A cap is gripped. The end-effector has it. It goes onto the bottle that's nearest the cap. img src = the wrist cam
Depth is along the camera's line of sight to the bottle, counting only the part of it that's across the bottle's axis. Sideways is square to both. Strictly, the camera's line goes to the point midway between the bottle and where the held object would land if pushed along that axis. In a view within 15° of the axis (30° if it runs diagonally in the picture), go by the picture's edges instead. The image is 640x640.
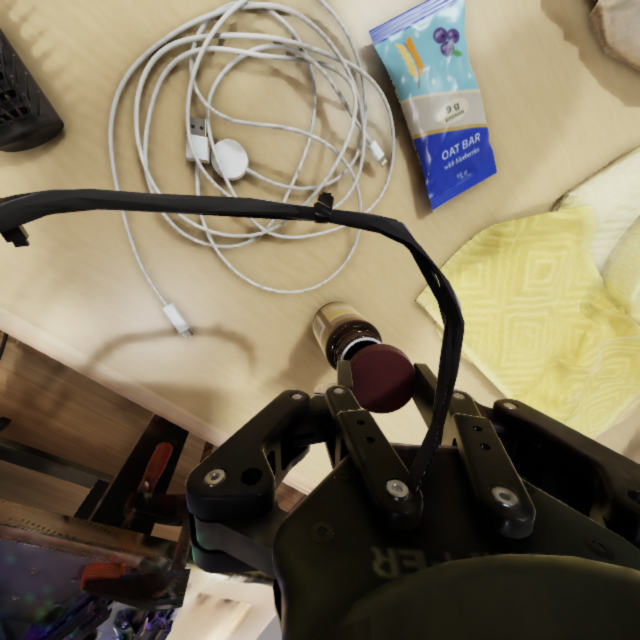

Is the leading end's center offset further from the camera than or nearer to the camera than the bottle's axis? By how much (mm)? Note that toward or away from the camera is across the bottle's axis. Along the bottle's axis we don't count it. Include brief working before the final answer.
Leading end at (379, 375), bottle at (364, 360)
Gap along the axis ≈ 26.6 mm
Pushed straight on, it lands at (364, 356)
Its miss has a component of 3.0 px nearer to the camera
Scale that way ≈ 1.2 px/mm
Offset = 3.0 / 1.2 = 2.5 mm
So: nearer, 2.5 mm

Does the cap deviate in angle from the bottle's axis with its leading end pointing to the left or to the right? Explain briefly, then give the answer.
Leading end at (379, 375)
10 mm back along its center line: (381, 382)
If it were straight, that would be at (385, 383)
The difference has a component of 2.5 px to the left
At about 1.71 px/mm, that's 2.5 / 1.71 = 1.5 mm
Its back end leans asin(1.5 / 10) = 9° that way, so its leading end points to the right
So: right

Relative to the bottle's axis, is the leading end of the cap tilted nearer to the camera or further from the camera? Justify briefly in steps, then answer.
Leading end at (379, 375)
10 mm back along its center line: (381, 382)
If it were straight, that would be at (385, 383)
The difference has a component of 3.0 px nearer to the camera
At about 1.4 px/mm, that's 3.0 / 1.4 = 2.1 mm
Its back end leans asin(2.1 / 10) = 12° that way, so its leading end points further from the camera
So: further

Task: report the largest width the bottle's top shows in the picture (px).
49 px

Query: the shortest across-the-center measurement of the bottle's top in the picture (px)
42 px

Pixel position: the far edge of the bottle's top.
(377, 376)

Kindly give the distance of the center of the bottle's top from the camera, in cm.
19.8 cm

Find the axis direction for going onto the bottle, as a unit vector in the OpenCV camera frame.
[-0.20, -0.30, 0.93]

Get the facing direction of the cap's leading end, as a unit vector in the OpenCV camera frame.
[0.05, -0.23, 0.97]

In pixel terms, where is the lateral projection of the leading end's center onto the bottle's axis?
(379, 379)
